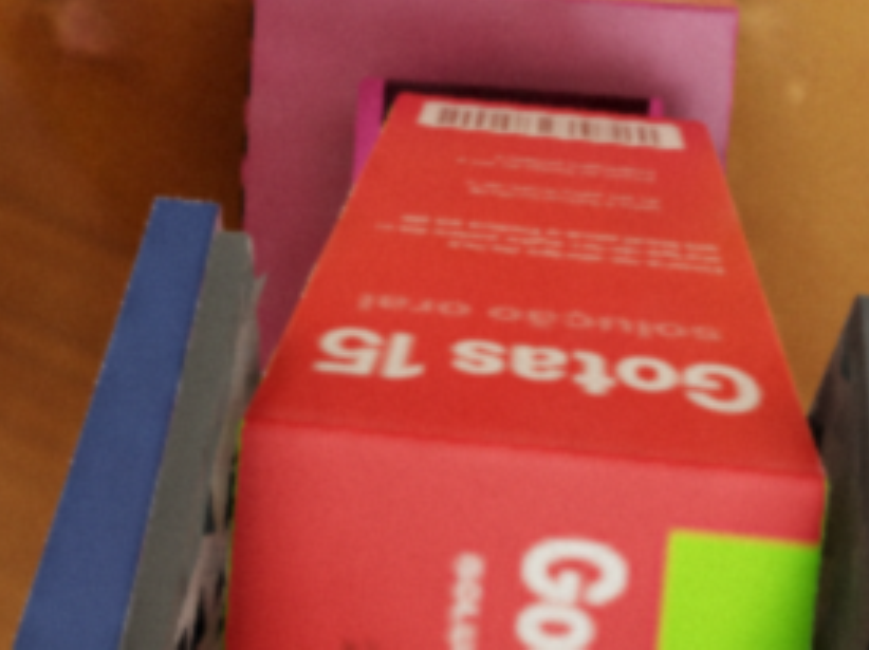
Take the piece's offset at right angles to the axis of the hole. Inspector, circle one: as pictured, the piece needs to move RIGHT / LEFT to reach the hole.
Left
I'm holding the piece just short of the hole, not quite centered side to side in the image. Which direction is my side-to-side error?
Rightward.
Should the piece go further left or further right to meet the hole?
left
